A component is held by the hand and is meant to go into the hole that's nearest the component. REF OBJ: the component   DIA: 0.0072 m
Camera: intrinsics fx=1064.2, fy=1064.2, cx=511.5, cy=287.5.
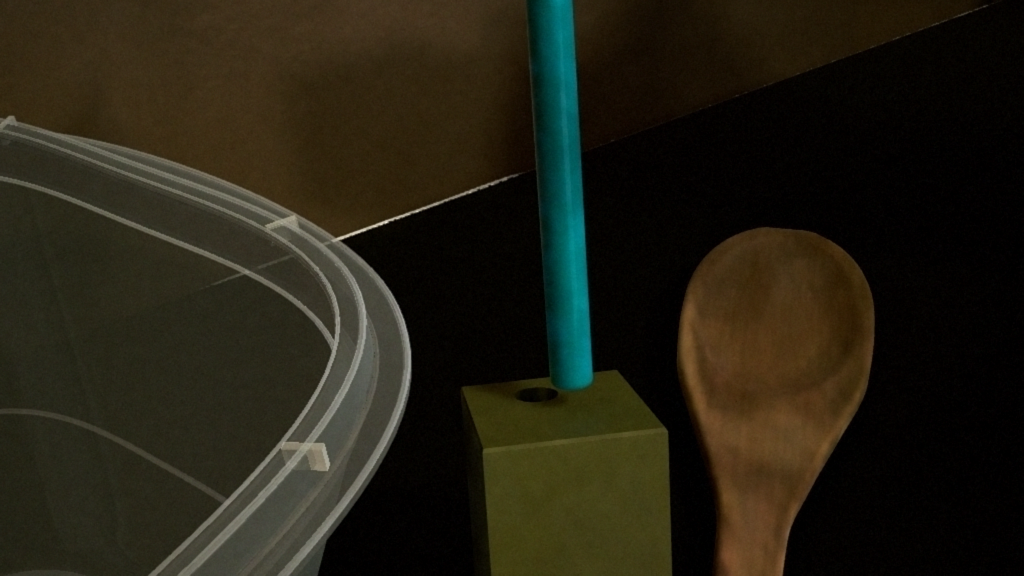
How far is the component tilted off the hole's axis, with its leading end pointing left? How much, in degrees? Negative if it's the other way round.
-0.6

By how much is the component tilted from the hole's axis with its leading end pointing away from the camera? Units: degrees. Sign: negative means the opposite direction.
+1.3

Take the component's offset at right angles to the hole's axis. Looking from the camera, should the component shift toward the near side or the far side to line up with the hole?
Far side
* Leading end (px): [571, 385]
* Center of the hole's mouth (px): [536, 394]
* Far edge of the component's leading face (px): [571, 377]
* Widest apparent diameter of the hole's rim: 44 px
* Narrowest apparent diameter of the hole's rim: 15 px
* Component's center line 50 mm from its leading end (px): [553, 86]
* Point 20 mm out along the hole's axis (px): [529, 284]
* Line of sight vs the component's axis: 69.6°
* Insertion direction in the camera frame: [0.06, 0.97, 0.24]
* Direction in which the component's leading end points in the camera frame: [0.07, 0.96, 0.26]
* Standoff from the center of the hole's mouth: 3.6 mm
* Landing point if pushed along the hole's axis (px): [572, 405]
